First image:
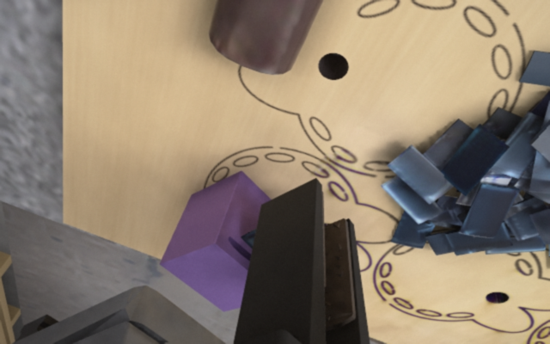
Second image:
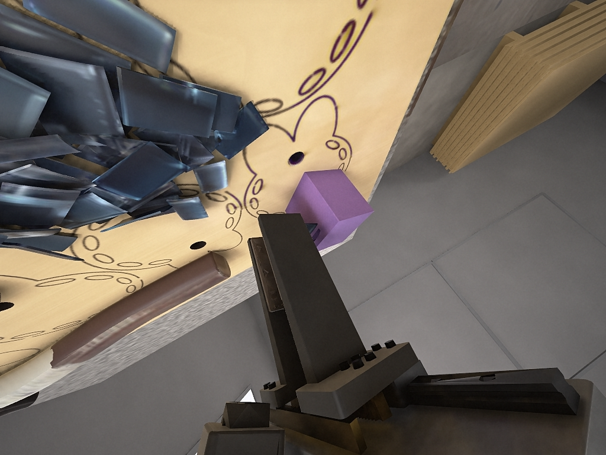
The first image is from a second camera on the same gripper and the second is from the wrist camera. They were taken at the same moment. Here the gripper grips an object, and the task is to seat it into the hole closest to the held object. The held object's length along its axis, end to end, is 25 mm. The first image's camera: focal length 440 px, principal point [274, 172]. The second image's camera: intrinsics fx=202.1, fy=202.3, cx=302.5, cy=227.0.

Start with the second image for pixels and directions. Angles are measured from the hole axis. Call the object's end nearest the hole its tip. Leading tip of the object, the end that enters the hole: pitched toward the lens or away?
Toward the lens
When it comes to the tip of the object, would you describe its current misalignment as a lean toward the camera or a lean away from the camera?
Toward
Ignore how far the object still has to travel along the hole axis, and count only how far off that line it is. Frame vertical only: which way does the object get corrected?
Toward the bottom
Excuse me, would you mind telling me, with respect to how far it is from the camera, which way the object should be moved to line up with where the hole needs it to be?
Farther from the camera
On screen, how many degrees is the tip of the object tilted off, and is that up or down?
14°, down
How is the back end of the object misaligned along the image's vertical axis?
Tilted up
